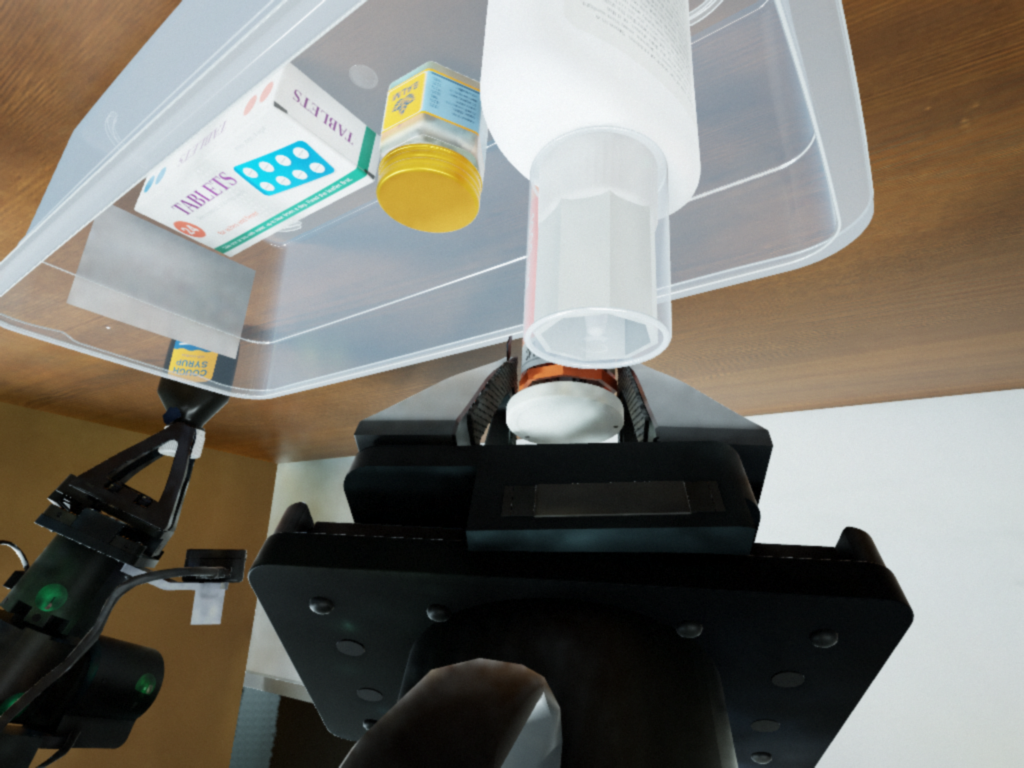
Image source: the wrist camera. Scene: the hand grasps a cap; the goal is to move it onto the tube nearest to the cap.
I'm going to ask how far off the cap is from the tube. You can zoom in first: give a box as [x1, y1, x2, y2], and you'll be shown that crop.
[480, 280, 660, 460]
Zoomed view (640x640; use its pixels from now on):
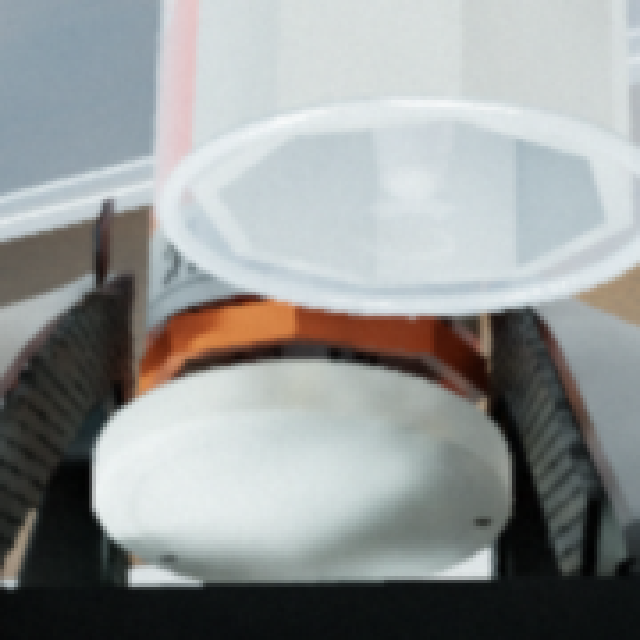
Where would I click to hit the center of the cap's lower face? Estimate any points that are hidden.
(300, 459)
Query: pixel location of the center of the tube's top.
(310, 396)
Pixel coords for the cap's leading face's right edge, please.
(509, 462)
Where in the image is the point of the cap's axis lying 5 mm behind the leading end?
(300, 514)
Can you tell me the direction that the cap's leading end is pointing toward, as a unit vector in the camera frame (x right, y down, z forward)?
[0.05, -0.87, 0.49]
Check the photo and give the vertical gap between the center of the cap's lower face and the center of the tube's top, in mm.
5
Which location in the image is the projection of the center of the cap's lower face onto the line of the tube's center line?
(308, 452)
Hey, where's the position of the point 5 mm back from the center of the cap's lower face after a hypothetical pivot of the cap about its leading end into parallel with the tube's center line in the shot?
(299, 518)
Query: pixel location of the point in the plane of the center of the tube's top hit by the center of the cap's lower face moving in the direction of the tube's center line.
(302, 405)
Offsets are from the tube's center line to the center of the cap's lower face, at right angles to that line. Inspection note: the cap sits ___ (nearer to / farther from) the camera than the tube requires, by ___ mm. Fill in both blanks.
Farther from, 2 mm
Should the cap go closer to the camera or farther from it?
Closer
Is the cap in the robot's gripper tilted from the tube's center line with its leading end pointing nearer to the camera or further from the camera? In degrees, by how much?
10° further
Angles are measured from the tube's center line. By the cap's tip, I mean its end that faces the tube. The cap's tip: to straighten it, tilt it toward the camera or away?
Toward, by 10°.
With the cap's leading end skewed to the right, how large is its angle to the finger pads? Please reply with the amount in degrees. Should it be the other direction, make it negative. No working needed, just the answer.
-1
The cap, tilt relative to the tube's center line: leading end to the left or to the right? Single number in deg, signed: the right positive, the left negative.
-1
